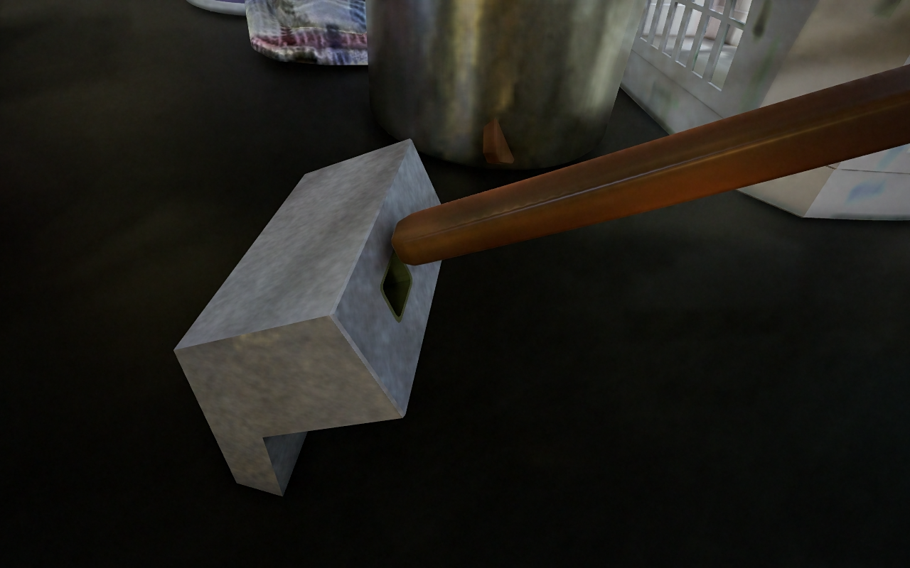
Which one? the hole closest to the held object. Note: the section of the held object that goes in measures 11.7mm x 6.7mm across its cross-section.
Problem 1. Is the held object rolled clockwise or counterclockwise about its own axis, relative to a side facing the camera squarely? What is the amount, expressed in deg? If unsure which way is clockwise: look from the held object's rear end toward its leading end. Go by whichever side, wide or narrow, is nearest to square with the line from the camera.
Counterclockwise, 32 degrees
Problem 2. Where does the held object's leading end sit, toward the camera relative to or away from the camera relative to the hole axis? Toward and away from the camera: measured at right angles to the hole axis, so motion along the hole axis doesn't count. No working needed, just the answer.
Away
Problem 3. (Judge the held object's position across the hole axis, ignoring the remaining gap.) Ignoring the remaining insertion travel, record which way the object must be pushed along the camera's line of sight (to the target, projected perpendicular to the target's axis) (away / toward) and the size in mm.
Toward, 2.8 mm
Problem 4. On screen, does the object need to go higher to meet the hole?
No
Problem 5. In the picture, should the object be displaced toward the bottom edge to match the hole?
Yes
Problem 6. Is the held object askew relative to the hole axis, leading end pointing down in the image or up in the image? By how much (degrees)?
Up, 1 degree
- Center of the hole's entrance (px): (397, 283)
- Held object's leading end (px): (398, 242)
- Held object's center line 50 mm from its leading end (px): (656, 177)
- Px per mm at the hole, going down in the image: 5.0
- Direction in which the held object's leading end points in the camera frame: [-0.93, 0.20, 0.31]
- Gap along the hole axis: 1.1 mm
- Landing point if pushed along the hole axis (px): (393, 244)
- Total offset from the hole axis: 8.4 mm
